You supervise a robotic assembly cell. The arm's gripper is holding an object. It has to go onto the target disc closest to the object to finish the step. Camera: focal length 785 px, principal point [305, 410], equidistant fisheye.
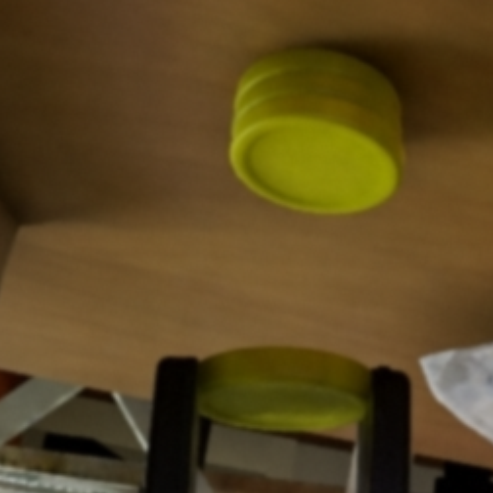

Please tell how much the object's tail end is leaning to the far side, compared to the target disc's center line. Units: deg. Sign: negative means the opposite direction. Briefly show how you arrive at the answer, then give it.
If it were straight, the object would be seen about 72° from end-on
It's seen about 72° from end-on
Its tail end leans 72 - 72 = 0°
Answer: 0
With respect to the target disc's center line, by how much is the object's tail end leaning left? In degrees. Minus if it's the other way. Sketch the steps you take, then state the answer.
Leading end at [283, 376]
10 mm back along its center line: [281, 433]
If it were straight, that would be at [274, 433]
The difference has a component of 7.1 px right
At about 6.01 px/mm, that's 7.1 / 6.01 = 1.2 mm
Its tail end leans asin(1.2 / 10) = 7° that way, so its leading end points left
Answer: -7
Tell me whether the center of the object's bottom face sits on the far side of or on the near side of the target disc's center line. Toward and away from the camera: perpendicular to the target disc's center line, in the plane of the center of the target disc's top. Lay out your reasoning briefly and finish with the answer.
Leading end at [283, 376], target disc at [315, 170]
Gap along the axis ≈ 38.3 mm
Pushed straight on, it lands at [314, 187]
Its miss has a component of 16.6 px to the far side
Scale that way ≈ 2.9 px/mm
Offset = 16.6 / 2.9 = 5.7 mm
Answer: Far side
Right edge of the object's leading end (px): [376, 381]
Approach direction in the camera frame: [0.14, -0.95, 0.28]
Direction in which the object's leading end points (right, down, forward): [0.03, -0.96, 0.27]
